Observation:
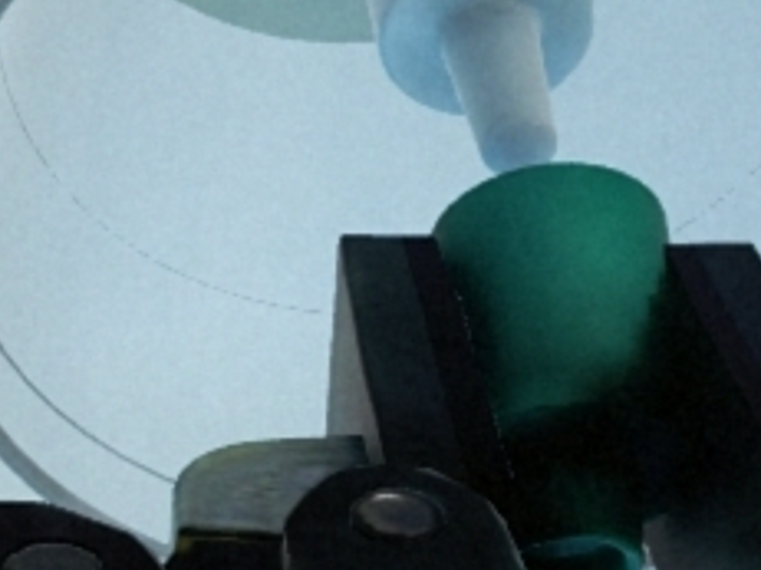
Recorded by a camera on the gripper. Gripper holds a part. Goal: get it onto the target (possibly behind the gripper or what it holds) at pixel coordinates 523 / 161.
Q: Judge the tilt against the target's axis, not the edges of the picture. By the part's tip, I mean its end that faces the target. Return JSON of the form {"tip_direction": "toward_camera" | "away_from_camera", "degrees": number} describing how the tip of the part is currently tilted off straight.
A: {"tip_direction": "toward_camera", "degrees": 9}
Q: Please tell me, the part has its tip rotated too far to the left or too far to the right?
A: Too far to the right.
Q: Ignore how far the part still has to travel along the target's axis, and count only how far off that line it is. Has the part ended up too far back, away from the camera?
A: No
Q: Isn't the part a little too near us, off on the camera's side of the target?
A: Yes
